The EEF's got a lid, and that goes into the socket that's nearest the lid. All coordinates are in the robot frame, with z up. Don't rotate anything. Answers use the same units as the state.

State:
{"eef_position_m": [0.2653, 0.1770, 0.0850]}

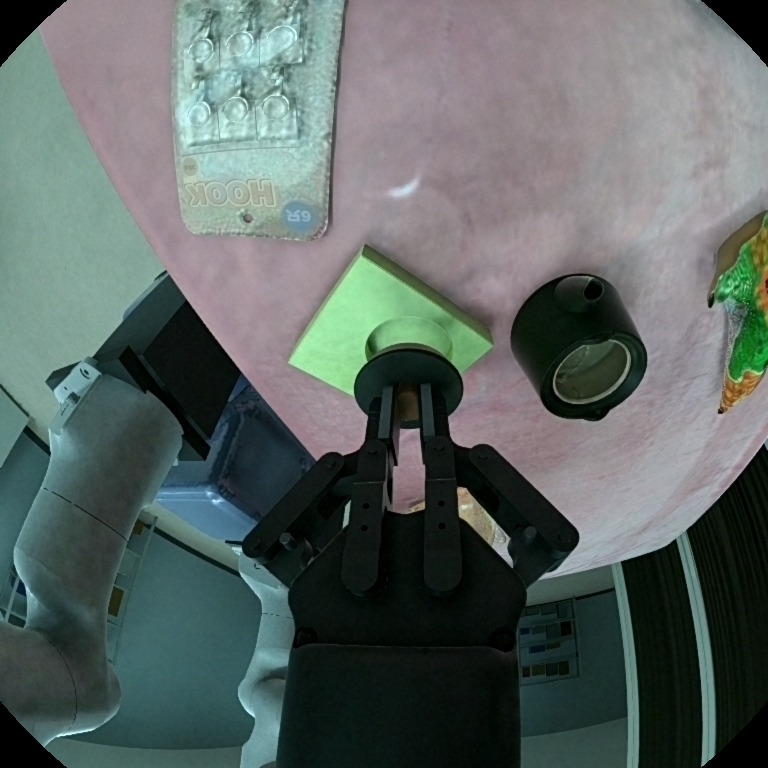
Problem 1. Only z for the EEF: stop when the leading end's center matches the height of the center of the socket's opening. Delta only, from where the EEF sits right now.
[0.0000, 0.0000, -0.0420]
